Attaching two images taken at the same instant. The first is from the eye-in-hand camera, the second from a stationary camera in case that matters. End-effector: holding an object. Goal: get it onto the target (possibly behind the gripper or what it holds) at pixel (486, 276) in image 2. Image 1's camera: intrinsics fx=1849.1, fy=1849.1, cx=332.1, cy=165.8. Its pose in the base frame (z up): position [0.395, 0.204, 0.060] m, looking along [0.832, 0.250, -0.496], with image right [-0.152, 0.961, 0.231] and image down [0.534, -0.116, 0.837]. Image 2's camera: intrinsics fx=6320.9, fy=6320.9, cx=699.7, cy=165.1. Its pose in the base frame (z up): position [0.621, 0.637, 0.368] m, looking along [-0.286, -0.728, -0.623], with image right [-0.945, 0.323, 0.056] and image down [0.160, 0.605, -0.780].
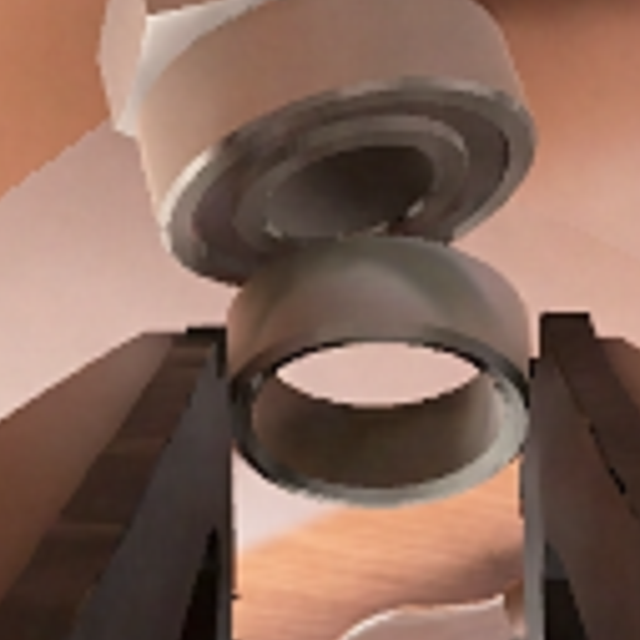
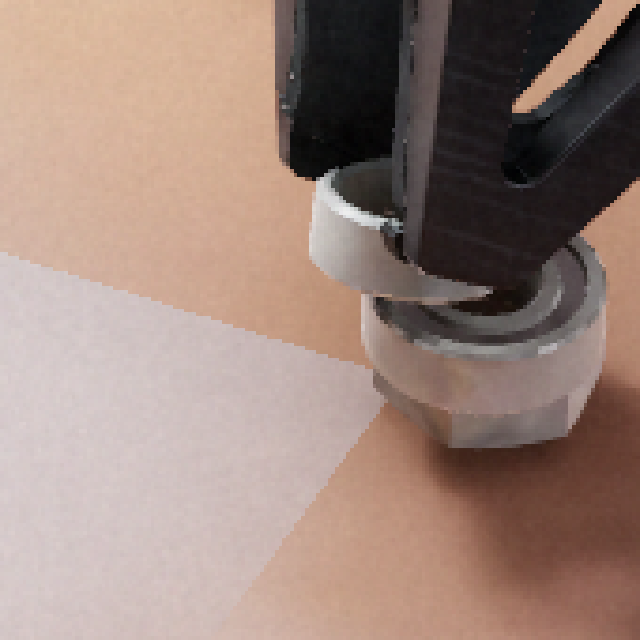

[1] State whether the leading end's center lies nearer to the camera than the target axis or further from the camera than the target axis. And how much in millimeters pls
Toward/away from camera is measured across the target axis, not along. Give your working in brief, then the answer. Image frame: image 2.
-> Image 2: leading end at [408, 266], target at [486, 276]
Image 1: leading end at [376, 327], target at [352, 199]
Let g be the gap along the axis, d the offset away from image 2's camera, and s the offset to the right in image 2
s ≈ -6.9 mm
In image 2 it looks 0.6 mm out along the axis: 0.77 g + 0.64 d + 0.01 s = 0.6
In image 1 it looks 7.5 mm out along the axis: 0.88 g - 0.28 d - 0.39 s = 7.5
Solving: g = 4.2 mm, d = -4.0 mm
=> 4.0 mm nearer
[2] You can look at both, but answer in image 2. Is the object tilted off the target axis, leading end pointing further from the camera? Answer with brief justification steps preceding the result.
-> Leading end at [408, 266]
10 mm back along its center line: [422, 160]
If it were straight, that would be at [411, 177]
The difference has a component of 21.8 px further from the camera
At about 7.22 px/mm, that's 21.8 / 7.22 = 3.0 mm
Its rear end leans asin(3.0 / 10) = 17° that way, so its leading end points nearer to the camera
=> no
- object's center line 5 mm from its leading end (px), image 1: [378, 398]
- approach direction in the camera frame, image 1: [-0.23, -0.84, 0.50]
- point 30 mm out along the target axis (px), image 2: [498, 5]
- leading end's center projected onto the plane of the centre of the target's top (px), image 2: [406, 303]
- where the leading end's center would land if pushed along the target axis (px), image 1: [359, 264]
